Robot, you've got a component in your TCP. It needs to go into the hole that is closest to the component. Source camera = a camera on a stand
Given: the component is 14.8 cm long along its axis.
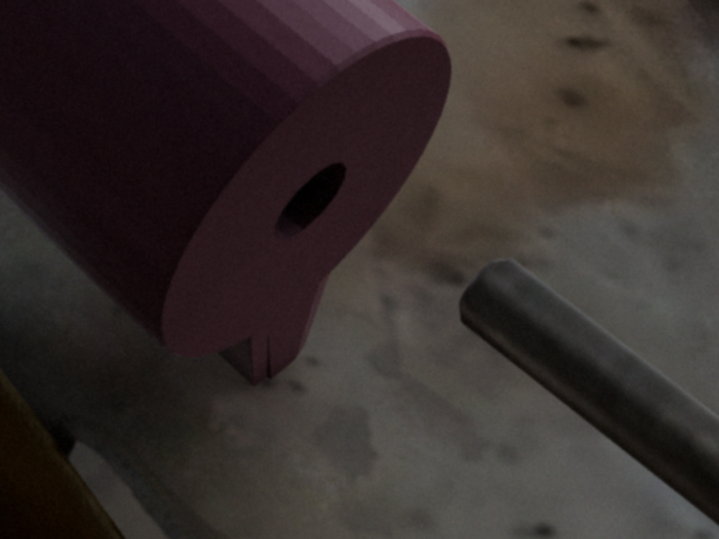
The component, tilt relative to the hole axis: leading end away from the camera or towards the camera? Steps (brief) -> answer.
If it were straight, the component would be seen about 75° from end-on
It's seen about 79° from end-on
Its back end leans 79 - 75 = 4° away from the camera, so its leading end points towards the camera
Answer: Towards
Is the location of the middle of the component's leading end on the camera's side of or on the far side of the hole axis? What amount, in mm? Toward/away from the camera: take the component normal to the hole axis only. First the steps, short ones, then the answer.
Leading end at (476, 282), hole at (310, 201)
Gap along the axis ≈ 19.5 mm
Pushed straight in, it lands at (323, 152)
Its miss has a component of 22.0 px towards the camera
Scale that way ≈ 3.5 px/mm
Offset = 22.0 / 3.5 = 6.3 mm
Answer: Camera's side, 6.3 mm
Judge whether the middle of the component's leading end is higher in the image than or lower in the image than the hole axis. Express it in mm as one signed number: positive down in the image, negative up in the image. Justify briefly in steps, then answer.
Leading end at (476, 282), hole at (310, 201)
Gap along the axis ≈ 19.5 mm
Pushed straight in, it lands at (323, 152)
Its miss has a component of 46.0 px up in the image
Scale that way ≈ 10.29 px/mm
Offset = 46.0 / 10.29 = 4.5 mm
Answer: -4.5
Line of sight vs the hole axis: 70°
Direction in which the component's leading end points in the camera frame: [-0.69, -0.61, 0.38]
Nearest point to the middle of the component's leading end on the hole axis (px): (457, 329)
